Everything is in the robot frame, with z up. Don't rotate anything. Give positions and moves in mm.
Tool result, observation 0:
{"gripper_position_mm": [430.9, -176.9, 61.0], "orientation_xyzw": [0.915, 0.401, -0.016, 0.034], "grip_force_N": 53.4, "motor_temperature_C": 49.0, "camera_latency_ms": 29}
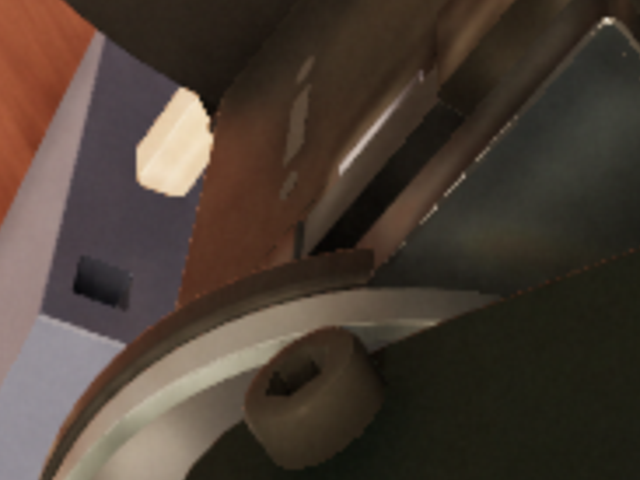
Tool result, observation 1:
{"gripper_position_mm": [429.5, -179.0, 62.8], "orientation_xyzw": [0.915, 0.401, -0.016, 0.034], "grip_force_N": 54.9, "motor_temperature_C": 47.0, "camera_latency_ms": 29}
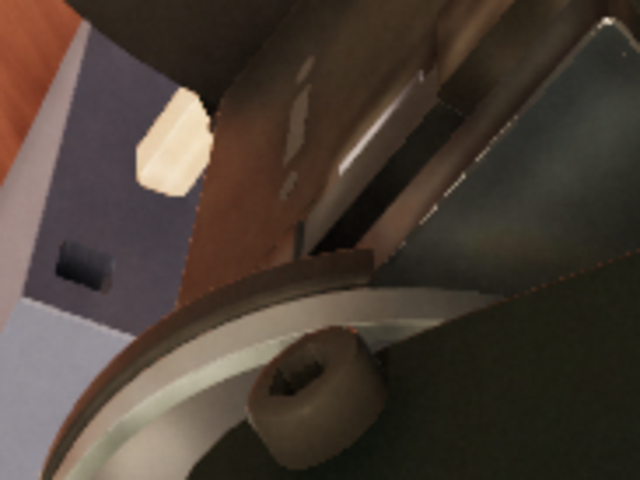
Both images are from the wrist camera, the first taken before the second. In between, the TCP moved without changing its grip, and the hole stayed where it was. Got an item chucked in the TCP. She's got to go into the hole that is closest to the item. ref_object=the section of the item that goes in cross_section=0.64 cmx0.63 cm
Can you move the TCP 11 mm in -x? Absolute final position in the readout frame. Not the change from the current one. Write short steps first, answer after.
Now at [429.5, -179.0, 62.8]
Move by [-11.0, 0.0, 0.0]
x: 429.5 - 11.0 = 418.5
y: -179.0 + 0.0 = -179.0
z: 62.8 + 0.0 = 62.8
Answer: [418.5, -179.0, 62.8]
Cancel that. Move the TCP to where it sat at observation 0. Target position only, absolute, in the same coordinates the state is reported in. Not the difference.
[430.9, -176.9, 61.0]
